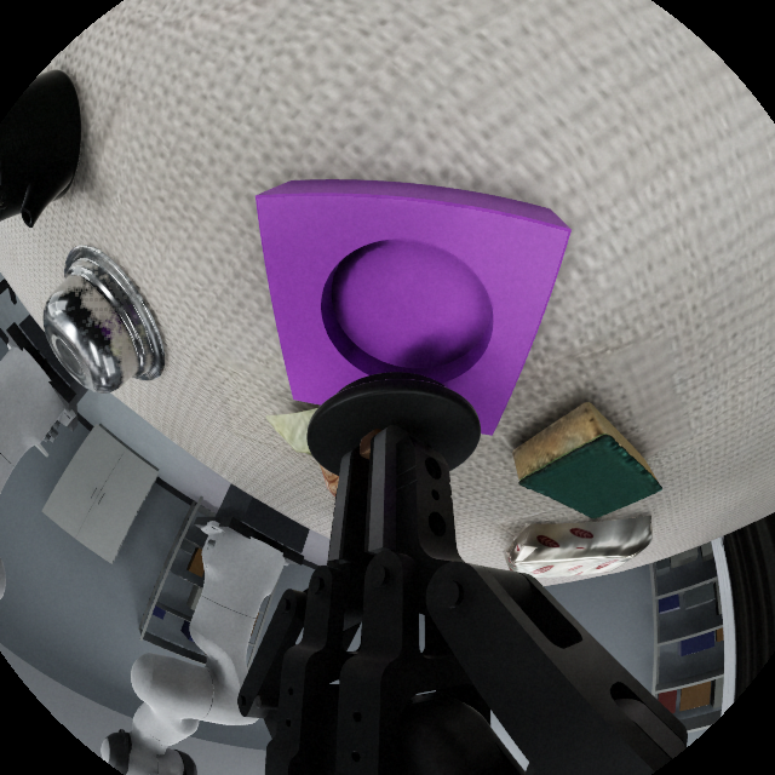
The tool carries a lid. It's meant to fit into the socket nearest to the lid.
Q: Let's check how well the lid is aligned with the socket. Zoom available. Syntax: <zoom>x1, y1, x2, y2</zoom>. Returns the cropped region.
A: <zoom>230, 170, 580, 520</zoom>
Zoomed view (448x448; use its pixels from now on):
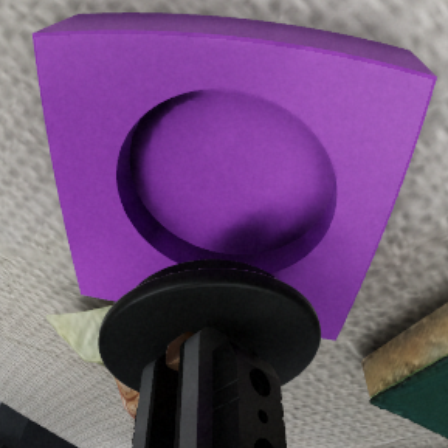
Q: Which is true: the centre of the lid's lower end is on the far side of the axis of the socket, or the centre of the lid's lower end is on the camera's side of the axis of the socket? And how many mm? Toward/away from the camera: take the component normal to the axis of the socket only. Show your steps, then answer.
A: Leading end at [208, 319], socket at [223, 196]
Gap along the axis ≈ 22.1 mm
Pushed straight in, it lands at [221, 266]
Its miss has a component of 68.2 px away from the camera
Scale that way ≈ 2.59 px/mm
Offset = 68.2 / 2.59 = 26.3 mm
Answer: Far side, 26.3 mm
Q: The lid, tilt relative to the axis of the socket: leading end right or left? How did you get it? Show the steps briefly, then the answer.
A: Leading end at [208, 319]
10 mm back along its center line: [210, 349]
If it were straight, that would be at [201, 348]
The difference has a component of 8.8 px right
At about 3.74 px/mm, that's 8.8 / 3.74 = 2.4 mm
Its back end leans asin(2.4 / 10) = 14° that way, so its leading end points left
Answer: Left
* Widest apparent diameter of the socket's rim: 223 px
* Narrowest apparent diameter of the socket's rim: 185 px
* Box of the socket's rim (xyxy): [117, 89, 336, 277]
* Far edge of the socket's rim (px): [204, 273]
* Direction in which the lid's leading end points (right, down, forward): [-0.04, -0.73, 0.68]
